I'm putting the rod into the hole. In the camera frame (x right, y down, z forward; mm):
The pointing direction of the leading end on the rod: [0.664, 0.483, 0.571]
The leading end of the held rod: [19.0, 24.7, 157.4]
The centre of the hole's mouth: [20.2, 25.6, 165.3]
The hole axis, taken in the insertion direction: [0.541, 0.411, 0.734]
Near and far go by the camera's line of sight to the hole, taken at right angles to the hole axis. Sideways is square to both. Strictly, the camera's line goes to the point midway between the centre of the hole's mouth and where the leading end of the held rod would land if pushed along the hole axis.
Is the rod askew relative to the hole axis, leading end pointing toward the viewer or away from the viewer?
Toward
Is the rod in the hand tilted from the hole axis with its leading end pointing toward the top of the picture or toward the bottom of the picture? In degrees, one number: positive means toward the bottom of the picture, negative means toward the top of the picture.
0
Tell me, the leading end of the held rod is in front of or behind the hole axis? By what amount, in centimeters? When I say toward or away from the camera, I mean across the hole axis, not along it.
0.43 cm in front
